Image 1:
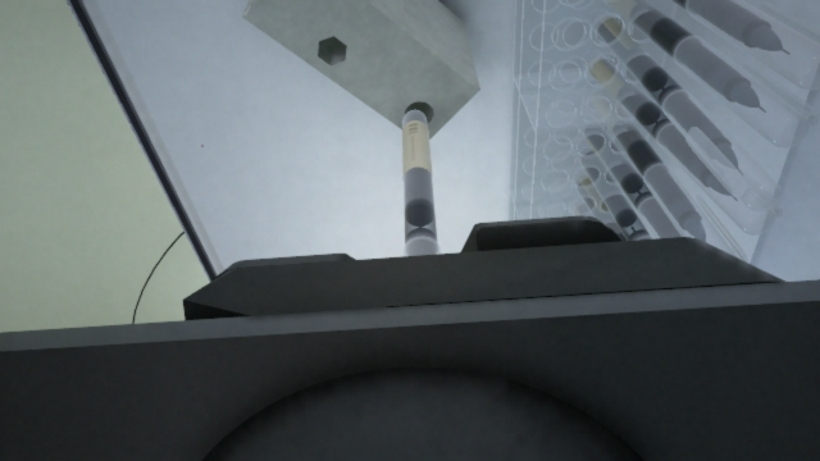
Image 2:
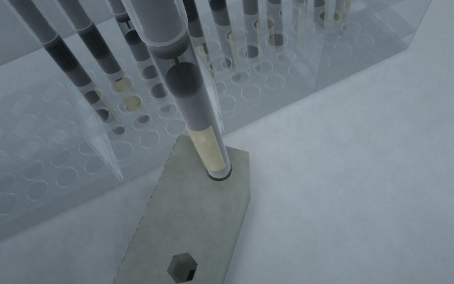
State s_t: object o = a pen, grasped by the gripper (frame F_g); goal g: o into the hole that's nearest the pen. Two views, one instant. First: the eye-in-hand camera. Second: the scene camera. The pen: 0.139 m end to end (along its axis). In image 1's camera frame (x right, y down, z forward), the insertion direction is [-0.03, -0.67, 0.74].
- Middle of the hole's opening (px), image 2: (219, 168)
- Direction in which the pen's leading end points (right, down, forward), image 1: [-0.02, -0.62, 0.78]
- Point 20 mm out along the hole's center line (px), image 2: (214, 147)
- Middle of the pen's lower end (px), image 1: (414, 118)
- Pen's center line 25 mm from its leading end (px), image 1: (416, 151)
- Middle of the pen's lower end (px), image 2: (219, 169)
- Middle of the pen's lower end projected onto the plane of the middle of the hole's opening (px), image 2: (220, 172)
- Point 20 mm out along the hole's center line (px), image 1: (421, 142)
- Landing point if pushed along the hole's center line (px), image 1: (414, 114)
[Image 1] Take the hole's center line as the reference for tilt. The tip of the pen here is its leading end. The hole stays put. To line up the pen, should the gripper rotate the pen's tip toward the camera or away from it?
Rotate the tip 4° toward the camera.
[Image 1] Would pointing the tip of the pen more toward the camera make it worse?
No
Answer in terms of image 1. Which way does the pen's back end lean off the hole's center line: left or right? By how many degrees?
0°
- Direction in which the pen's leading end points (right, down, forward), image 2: [0.13, 0.44, 0.89]
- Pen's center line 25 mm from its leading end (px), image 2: (209, 143)
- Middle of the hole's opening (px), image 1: (419, 114)
